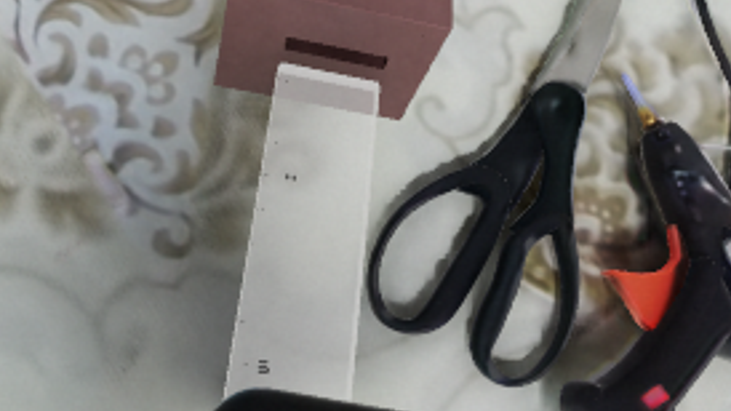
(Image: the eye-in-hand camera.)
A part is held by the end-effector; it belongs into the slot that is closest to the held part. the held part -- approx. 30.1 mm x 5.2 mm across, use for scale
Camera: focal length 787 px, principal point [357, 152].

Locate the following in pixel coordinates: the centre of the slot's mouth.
[336, 53]
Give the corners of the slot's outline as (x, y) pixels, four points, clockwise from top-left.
[287, 36], [389, 57], [383, 69], [283, 49]
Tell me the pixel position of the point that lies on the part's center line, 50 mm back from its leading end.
[308, 234]
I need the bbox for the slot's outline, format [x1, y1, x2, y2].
[283, 36, 389, 69]
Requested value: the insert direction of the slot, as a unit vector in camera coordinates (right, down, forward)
[0.06, -0.86, 0.51]
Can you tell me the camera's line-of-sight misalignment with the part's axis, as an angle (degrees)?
57.5°
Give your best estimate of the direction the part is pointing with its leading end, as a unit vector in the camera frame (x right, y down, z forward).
[0.09, -0.88, 0.46]
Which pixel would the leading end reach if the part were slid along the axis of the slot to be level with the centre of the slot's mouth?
[331, 54]
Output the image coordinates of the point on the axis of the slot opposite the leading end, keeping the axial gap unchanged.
[334, 75]
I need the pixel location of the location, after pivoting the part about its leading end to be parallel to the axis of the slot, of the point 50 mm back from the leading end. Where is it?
[313, 230]
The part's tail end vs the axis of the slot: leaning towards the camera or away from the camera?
away
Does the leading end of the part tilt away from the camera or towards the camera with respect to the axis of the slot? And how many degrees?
towards, 3.5°
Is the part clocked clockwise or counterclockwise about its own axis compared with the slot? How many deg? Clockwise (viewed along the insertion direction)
counterclockwise, 0.9°
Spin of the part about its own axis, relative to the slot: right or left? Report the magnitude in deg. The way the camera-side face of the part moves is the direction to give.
left, 0.9°
